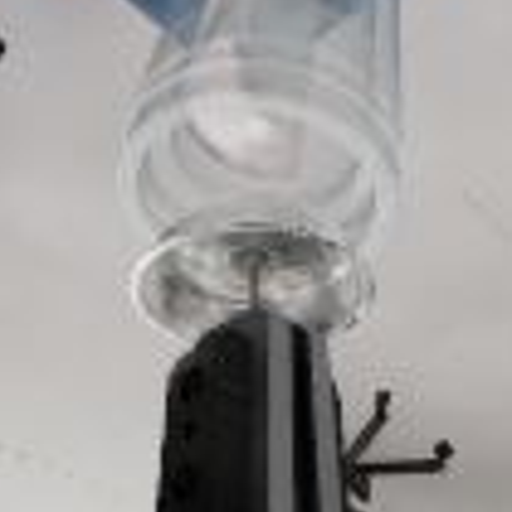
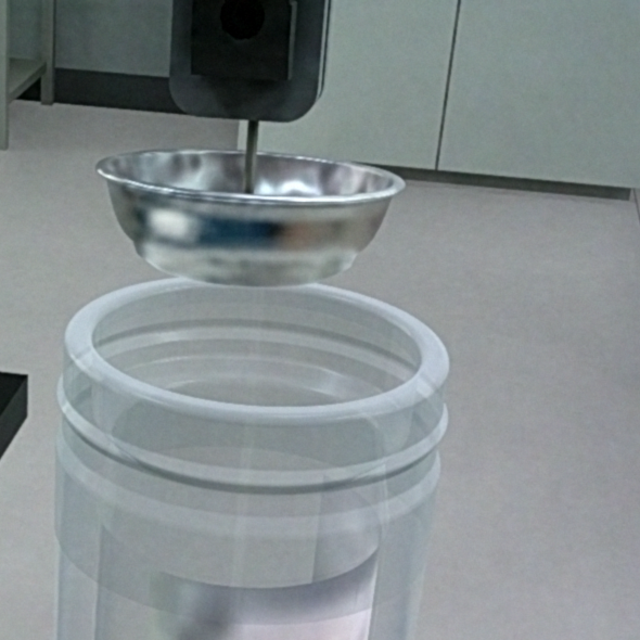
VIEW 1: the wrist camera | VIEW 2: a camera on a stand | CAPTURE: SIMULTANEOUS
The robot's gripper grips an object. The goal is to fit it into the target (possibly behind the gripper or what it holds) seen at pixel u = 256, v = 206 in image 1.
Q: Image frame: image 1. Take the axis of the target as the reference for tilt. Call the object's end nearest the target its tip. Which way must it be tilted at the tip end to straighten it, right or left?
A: right
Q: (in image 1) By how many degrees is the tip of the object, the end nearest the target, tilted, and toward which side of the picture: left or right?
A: 6° to the left
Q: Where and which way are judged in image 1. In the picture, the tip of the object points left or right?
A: left
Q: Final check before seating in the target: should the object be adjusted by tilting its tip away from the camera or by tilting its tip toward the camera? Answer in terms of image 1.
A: It should be adjusted by tilting its tip 4° away from the camera.
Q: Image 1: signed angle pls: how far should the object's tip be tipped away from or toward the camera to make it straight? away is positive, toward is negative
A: +4°
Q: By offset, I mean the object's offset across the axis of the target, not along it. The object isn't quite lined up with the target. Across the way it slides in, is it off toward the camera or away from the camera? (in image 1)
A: toward
